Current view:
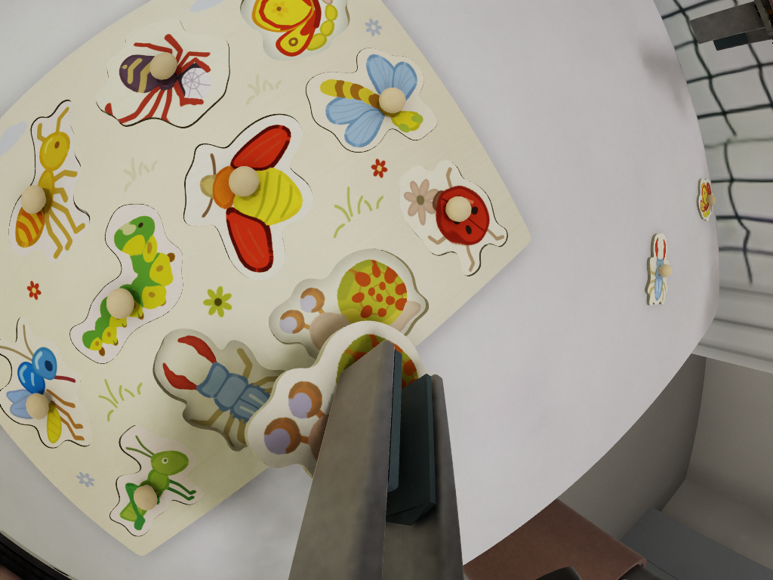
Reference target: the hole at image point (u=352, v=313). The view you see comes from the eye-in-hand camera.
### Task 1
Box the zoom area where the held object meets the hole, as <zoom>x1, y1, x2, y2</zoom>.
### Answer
<zoom>90, 160, 490, 560</zoom>
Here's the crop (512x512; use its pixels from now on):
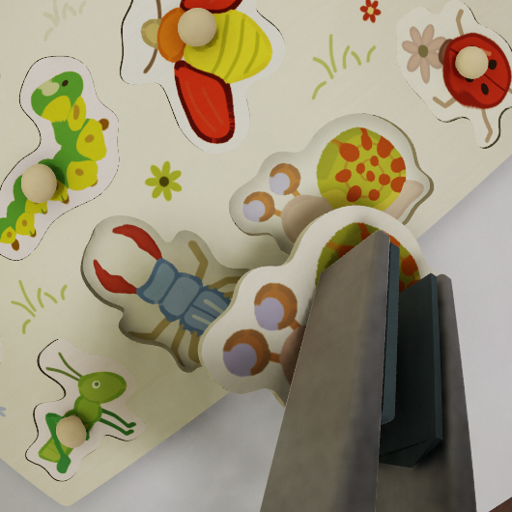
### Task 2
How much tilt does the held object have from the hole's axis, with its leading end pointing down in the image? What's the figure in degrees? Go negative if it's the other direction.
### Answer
22
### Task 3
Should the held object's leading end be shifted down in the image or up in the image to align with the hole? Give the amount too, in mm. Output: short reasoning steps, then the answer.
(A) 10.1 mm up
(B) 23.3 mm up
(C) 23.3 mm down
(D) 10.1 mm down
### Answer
Leading end at [336, 317], hole at [336, 196]
Gap along the axis ≈ 48.0 mm
Pushed straight in, it lands at [299, 262]
Its miss has a component of 63.5 px down in the image
Scale that way ≈ 2.73 px/mm
Offset = 63.5 / 2.73 = 23.3 mm
Answer: B
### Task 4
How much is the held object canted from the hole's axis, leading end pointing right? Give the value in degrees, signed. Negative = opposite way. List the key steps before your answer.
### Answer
Leading end at [336, 317]
10 mm back along its center line: [358, 317]
If it were straight, that would be at [348, 334]
The difference has a component of 12.0 px right
At about 3.98 px/mm, that's 12.0 / 3.98 = 3.0 mm
Its rear end leans asin(3.0 / 10) = 17° that way, so its leading end points left
Answer: -17
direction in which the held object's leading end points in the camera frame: [-0.60, 0.29, 0.75]
